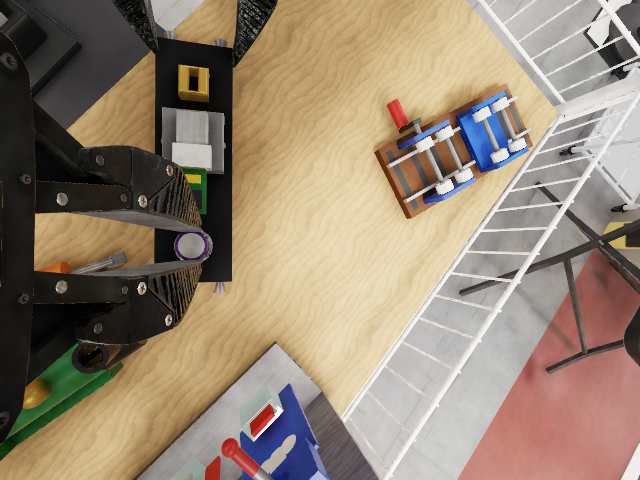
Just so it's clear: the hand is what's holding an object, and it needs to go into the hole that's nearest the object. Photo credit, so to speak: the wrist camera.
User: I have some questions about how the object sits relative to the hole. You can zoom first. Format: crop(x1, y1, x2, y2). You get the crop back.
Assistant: crop(140, 190, 240, 290)
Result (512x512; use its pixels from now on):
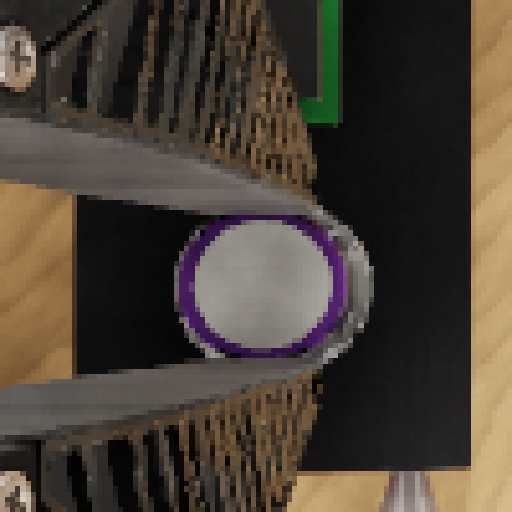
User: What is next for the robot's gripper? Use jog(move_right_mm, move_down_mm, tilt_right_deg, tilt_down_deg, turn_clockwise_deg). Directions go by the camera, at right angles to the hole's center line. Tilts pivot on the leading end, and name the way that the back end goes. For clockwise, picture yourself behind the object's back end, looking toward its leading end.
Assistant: jog(-0.4, 0.4, -2, 1, 0)
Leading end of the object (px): (268, 285)
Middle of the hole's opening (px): (273, 287)
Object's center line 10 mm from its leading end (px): (263, 284)
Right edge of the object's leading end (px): (348, 285)
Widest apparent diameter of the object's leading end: 162 px
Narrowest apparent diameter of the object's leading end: 151 px
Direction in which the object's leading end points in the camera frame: [-0.30, 0.03, 0.95]
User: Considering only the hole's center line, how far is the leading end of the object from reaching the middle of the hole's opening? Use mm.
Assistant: Unclear from nearly end-on: roughly 4 to 28 mm. A side view would settle it.
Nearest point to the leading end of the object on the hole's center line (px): (265, 288)
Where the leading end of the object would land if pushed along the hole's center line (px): (276, 284)
